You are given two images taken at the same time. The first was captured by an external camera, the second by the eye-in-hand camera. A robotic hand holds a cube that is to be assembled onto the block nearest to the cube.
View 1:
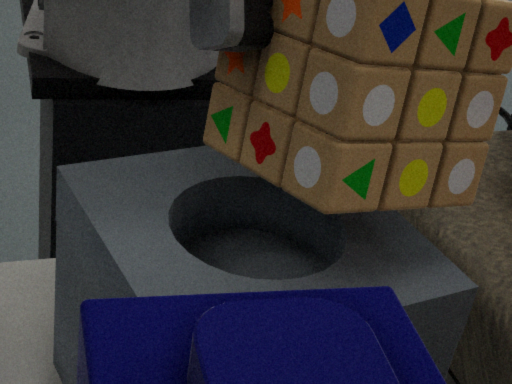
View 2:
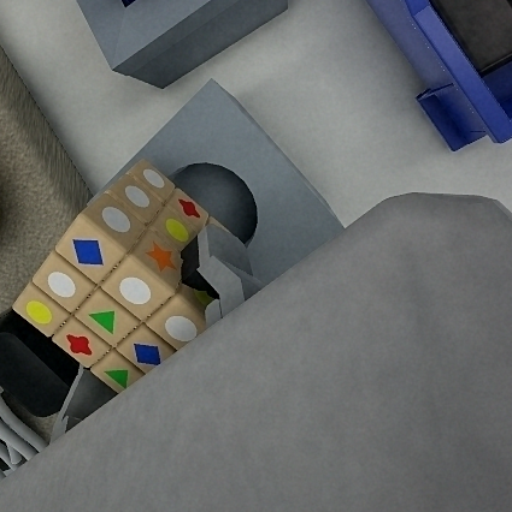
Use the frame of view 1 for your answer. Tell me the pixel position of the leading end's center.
(335, 175)
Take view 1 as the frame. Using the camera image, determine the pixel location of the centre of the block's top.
(258, 223)
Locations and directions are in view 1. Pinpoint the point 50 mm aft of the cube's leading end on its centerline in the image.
(375, 1)
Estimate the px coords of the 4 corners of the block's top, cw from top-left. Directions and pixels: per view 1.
(56, 165), (312, 131), (479, 287), (176, 364)
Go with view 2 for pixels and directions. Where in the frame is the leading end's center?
(156, 238)
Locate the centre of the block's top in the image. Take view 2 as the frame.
(202, 216)
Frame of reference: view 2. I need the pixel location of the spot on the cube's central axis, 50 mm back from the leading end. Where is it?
(113, 306)
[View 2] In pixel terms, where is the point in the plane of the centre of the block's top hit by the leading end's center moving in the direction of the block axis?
(167, 230)
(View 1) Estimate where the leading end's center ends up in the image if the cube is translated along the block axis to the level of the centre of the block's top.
(324, 224)
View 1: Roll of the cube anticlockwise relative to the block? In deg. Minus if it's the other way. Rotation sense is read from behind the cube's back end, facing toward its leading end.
6
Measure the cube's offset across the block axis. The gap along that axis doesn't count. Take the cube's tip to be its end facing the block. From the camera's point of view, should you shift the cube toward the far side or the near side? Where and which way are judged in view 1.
The near side
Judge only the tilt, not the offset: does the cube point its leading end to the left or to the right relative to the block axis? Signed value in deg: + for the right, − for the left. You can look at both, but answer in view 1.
-2
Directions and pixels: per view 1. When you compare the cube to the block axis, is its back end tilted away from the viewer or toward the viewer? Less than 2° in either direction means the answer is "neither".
Away
